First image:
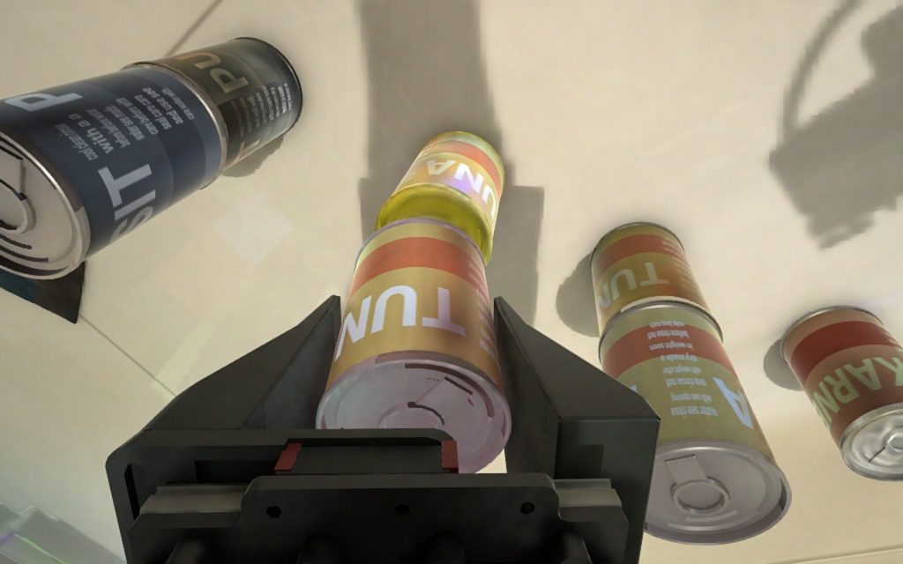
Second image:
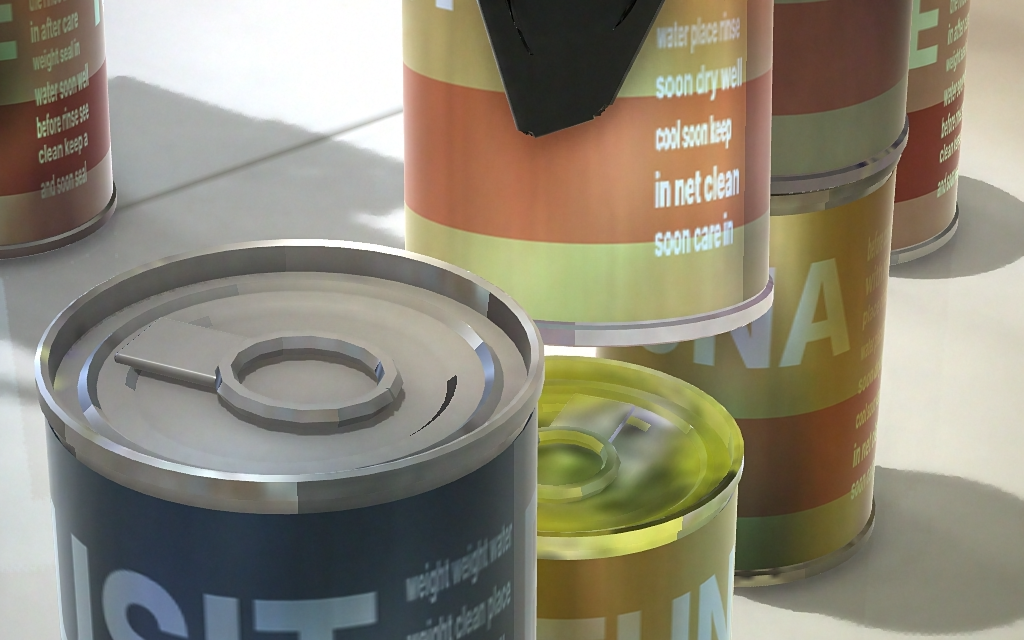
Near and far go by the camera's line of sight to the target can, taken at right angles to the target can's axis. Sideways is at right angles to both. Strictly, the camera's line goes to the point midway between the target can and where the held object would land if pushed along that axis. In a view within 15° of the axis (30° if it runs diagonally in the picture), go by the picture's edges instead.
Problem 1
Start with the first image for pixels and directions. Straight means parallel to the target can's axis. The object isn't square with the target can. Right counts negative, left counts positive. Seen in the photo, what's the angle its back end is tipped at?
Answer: -11.5°
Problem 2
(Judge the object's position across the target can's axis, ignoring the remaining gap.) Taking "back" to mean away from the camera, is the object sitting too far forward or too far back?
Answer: too far back
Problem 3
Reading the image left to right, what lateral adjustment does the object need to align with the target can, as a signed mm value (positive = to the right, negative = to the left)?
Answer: -1.2 mm
